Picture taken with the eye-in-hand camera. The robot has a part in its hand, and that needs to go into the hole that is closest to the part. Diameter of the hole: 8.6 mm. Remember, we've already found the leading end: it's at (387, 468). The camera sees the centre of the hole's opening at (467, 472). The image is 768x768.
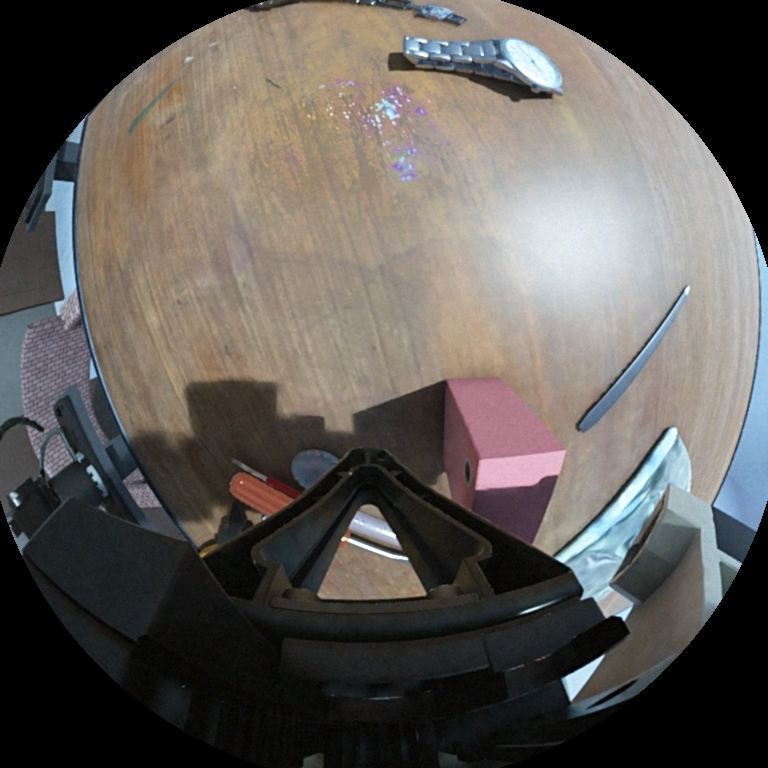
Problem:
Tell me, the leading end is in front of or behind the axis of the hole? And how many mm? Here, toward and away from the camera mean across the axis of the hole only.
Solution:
0.6 mm behind
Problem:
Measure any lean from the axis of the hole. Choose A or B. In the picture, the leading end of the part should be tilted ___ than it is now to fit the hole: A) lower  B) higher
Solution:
B
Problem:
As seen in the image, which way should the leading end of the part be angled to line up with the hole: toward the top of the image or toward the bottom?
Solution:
top
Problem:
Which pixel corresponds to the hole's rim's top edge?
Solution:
(467, 460)
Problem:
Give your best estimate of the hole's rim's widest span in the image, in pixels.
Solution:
24
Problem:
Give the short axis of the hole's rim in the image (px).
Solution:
5
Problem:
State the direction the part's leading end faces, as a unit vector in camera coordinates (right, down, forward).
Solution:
[0.99, 0.05, -0.10]
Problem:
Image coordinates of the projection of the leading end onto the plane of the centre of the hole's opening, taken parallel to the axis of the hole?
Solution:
(466, 464)
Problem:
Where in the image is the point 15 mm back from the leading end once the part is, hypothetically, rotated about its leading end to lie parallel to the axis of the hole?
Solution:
(346, 468)
